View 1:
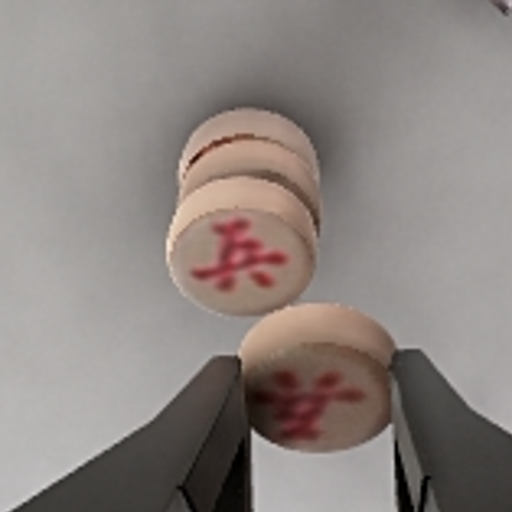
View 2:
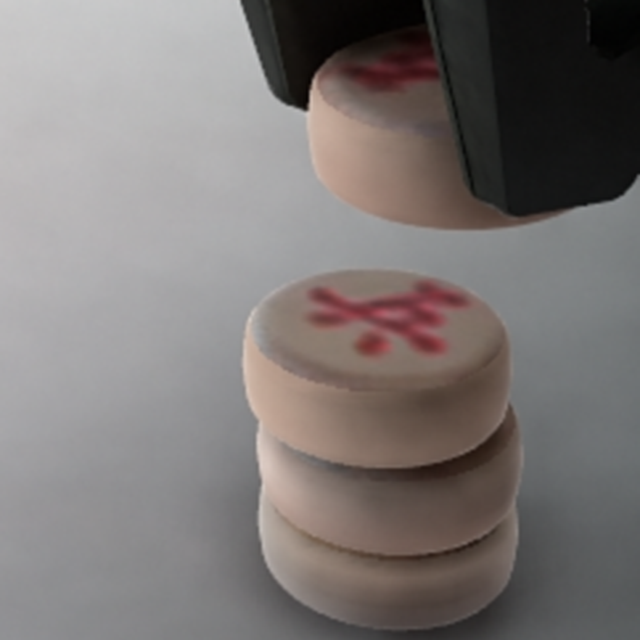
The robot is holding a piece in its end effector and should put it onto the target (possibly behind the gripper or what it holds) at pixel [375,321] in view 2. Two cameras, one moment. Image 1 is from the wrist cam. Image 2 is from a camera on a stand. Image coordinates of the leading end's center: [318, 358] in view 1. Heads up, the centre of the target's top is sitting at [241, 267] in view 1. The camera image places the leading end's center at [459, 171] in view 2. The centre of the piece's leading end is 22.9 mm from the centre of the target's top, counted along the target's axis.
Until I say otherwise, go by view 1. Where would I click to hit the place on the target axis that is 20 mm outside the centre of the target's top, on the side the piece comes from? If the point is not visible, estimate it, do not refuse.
[235, 344]
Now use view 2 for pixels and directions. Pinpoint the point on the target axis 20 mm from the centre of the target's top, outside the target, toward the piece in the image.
[377, 145]
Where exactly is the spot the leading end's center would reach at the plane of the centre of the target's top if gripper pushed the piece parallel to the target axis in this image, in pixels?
[453, 383]
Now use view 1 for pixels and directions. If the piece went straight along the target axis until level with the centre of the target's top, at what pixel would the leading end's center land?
[318, 268]
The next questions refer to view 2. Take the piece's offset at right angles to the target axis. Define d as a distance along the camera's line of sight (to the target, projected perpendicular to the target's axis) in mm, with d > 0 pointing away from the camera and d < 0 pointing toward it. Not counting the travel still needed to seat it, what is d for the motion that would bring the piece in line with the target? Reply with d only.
11
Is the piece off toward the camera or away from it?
toward
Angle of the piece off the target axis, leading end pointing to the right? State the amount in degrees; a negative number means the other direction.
1.0
